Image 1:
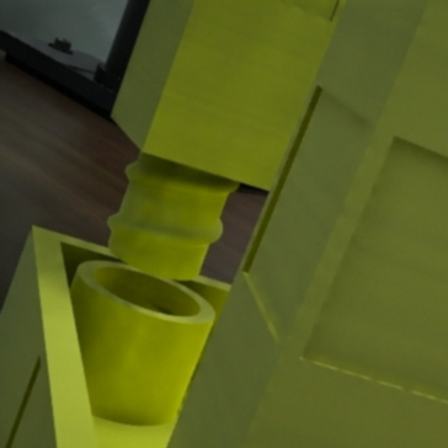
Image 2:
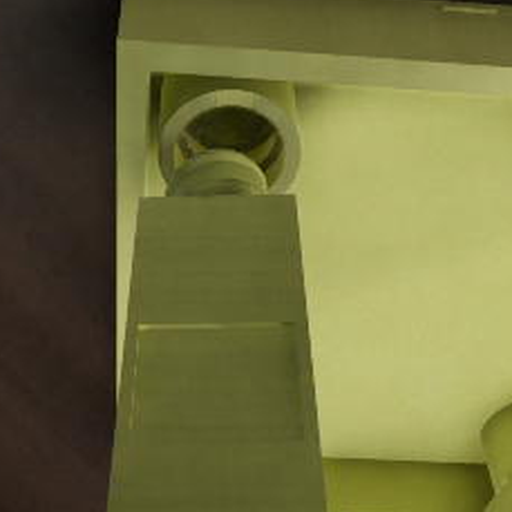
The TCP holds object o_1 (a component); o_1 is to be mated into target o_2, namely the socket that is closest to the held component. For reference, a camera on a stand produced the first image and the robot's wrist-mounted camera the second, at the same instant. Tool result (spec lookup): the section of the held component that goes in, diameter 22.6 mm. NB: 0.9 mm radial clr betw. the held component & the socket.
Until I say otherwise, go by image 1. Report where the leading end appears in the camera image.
(153, 261)
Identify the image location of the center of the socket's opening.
(147, 291)
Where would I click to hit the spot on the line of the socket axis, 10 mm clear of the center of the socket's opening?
(163, 251)
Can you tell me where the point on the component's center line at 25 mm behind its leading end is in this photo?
(191, 155)
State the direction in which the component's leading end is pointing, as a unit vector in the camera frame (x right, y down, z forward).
[-0.38, 0.90, 0.21]
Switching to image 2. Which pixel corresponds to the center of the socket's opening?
(229, 157)
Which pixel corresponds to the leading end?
(219, 188)
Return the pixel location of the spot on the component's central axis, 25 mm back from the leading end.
(219, 257)
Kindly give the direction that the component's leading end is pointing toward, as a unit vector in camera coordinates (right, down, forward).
[0.00, -0.74, 0.68]
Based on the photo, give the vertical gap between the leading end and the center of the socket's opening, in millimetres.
7.8
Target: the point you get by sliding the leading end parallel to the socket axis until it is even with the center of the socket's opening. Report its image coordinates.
(219, 168)
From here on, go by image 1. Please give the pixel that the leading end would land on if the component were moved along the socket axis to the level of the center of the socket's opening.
(140, 293)
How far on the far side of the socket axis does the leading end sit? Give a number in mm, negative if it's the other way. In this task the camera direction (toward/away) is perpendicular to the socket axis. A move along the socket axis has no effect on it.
-3.4
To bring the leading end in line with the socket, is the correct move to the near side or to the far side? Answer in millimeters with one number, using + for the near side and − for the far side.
-3.4
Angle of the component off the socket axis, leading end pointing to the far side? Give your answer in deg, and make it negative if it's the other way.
0
